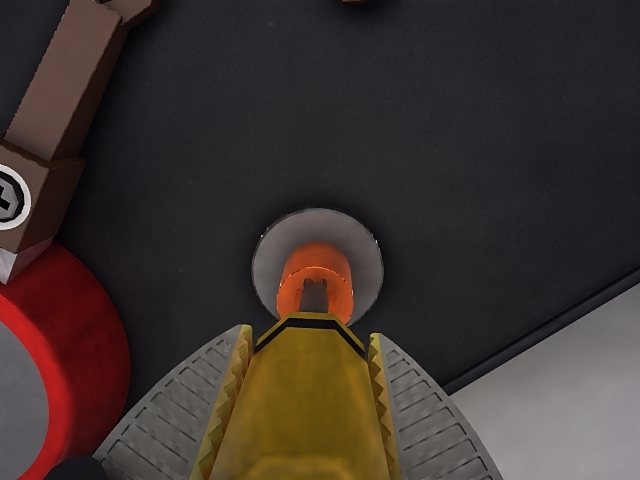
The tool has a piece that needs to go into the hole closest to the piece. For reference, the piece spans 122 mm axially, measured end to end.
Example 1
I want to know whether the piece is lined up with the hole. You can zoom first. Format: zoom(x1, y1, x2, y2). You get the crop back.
zoom(230, 190, 380, 340)
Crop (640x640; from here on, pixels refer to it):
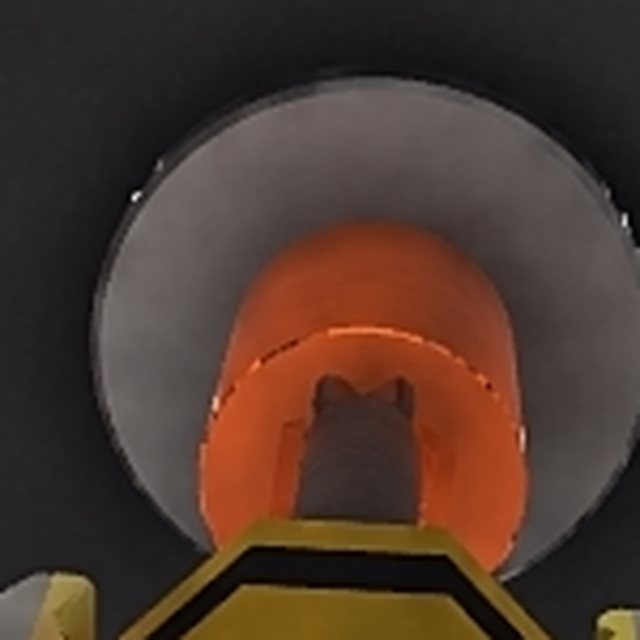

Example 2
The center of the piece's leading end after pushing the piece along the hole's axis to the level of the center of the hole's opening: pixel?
(364, 407)

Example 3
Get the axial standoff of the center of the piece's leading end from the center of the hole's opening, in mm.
2.0 mm

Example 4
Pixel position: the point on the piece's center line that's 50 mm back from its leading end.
(348, 632)

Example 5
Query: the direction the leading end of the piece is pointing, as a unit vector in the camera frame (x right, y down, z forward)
[0.01, -0.17, 0.99]

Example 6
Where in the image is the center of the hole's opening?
(362, 484)

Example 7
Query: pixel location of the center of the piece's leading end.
(363, 416)

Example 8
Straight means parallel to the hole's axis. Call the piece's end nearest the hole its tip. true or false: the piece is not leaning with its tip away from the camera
false

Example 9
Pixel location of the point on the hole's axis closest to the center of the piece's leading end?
(362, 493)

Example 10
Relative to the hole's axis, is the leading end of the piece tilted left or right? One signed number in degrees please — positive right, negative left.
0

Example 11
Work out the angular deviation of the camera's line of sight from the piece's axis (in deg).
15°

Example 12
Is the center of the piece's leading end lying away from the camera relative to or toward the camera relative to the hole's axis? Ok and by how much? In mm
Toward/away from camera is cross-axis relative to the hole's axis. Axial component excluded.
toward, 7.0 mm

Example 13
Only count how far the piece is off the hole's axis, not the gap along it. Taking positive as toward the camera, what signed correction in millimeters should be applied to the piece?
-7.0 mm
